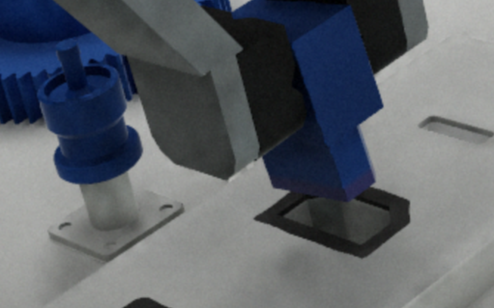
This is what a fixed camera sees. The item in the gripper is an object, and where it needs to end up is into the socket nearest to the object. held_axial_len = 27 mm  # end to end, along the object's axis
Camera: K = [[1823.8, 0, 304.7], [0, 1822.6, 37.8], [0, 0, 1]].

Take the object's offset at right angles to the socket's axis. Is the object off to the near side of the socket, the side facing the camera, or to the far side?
near
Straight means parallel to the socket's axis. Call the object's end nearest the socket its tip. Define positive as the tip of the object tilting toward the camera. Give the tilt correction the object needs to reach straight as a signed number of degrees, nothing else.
-5
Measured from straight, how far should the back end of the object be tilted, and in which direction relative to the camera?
5°, toward the camera
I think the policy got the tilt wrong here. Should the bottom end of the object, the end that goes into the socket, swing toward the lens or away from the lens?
away
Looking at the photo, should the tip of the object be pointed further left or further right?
It should be pointed further left.
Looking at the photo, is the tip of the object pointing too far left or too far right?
It's pointing too far right.
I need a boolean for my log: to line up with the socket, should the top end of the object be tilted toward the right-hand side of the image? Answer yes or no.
yes
